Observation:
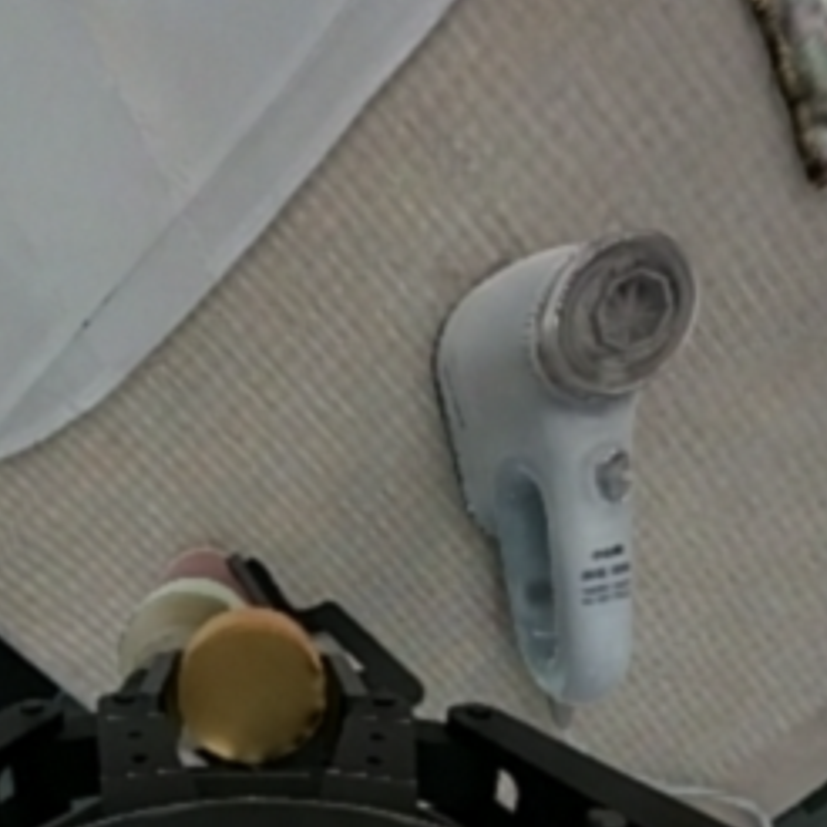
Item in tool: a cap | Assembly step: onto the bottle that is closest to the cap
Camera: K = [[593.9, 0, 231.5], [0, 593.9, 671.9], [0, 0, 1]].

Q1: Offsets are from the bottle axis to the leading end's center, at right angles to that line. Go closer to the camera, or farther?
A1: Farther.

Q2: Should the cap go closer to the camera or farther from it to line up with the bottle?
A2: Farther

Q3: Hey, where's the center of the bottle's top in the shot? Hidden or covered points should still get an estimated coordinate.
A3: [179, 702]

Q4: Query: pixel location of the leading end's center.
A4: [250, 674]

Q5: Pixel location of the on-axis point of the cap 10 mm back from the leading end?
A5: [251, 685]

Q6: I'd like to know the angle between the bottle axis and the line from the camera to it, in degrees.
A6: 23°

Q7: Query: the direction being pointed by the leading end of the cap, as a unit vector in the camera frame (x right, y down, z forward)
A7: [0.02, -0.31, 0.95]

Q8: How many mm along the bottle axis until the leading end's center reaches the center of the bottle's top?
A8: Unclear at this size: roughly 0 to 15 mm. A closer look would help.

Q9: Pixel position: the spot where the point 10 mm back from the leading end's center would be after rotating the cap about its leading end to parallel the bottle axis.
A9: [251, 686]

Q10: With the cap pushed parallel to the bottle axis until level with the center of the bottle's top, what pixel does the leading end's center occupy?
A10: [250, 667]
